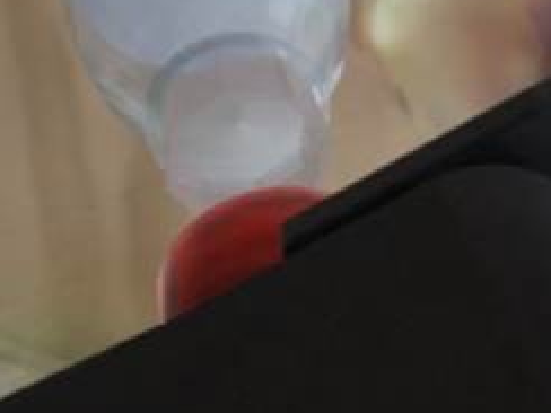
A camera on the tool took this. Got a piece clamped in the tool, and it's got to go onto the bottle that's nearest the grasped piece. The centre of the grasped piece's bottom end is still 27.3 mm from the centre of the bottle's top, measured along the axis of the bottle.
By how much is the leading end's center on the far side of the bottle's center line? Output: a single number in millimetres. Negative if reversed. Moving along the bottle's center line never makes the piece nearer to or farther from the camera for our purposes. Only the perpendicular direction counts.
2.1

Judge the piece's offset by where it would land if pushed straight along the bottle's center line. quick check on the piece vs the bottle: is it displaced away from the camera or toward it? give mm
away from the camera, 2.1 mm

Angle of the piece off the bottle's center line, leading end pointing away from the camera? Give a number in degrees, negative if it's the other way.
0

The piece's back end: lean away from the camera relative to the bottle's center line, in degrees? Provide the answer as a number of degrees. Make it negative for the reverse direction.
0

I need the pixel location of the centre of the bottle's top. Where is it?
(249, 164)

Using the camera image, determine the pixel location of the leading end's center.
(279, 284)

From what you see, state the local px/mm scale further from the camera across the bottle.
5.3

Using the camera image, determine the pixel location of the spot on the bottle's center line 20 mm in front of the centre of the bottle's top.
(268, 240)

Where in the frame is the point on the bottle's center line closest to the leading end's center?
(277, 272)

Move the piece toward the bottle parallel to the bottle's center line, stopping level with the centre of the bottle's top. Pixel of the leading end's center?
(250, 175)
